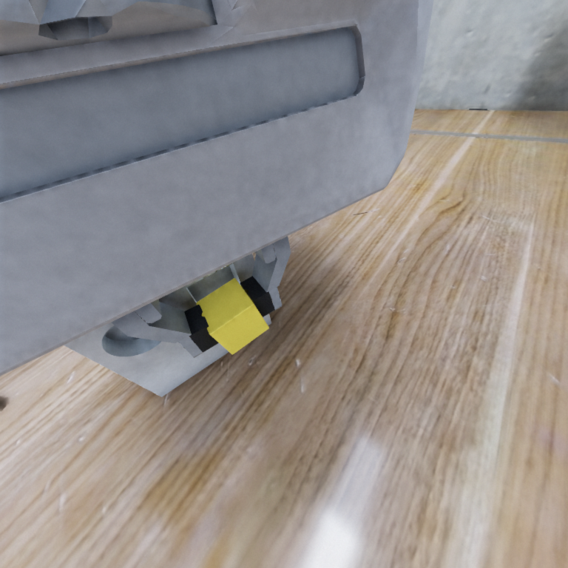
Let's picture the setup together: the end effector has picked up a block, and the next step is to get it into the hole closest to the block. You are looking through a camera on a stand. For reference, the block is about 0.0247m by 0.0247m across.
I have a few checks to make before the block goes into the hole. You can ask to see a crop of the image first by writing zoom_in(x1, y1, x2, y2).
zoom_in(170, 220, 290, 340)
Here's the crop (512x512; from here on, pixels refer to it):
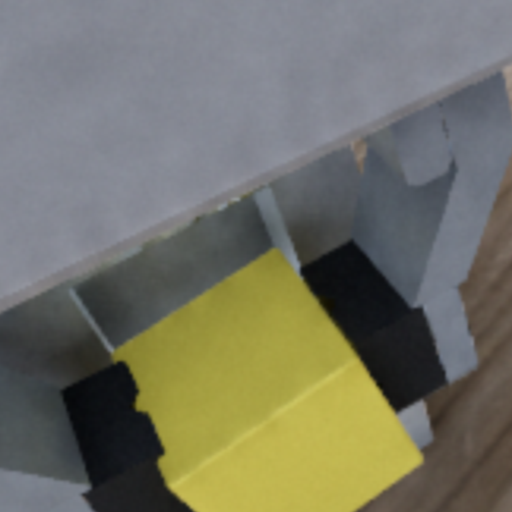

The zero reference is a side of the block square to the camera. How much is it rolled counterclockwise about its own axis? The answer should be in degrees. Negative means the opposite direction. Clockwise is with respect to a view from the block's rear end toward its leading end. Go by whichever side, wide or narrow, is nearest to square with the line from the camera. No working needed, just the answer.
6

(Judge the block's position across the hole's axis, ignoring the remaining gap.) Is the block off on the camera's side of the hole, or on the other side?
the other side

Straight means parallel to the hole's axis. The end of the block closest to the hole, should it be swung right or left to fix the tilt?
It should be swung left.

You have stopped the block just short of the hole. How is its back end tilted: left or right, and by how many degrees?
Left, 3°

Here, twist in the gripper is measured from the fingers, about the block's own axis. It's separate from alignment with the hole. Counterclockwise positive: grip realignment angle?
-7°

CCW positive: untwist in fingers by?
-7°

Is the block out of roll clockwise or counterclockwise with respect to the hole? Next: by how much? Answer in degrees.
Counterclockwise, 8°

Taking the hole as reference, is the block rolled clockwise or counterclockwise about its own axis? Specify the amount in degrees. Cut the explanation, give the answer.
Counterclockwise, 8°

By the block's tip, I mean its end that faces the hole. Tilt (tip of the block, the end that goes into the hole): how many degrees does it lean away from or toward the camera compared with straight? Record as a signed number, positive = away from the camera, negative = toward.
4°

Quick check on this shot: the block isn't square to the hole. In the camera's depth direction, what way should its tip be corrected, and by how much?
Toward the camera, 4°
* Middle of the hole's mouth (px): x=208, y=305
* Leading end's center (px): x=238, y=351
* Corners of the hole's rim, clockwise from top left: x=66, y=289, x=269, y=184, x=319, y=317, x=152, y=415
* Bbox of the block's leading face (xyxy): [107, 243, 347, 448]
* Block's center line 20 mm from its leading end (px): x=294, y=448
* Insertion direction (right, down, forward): [-0.58, -0.56, 0.59]
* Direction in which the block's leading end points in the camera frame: [-0.53, -0.54, 0.66]
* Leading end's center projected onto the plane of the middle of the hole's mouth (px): x=211, y=313
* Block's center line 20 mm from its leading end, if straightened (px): x=306, y=449
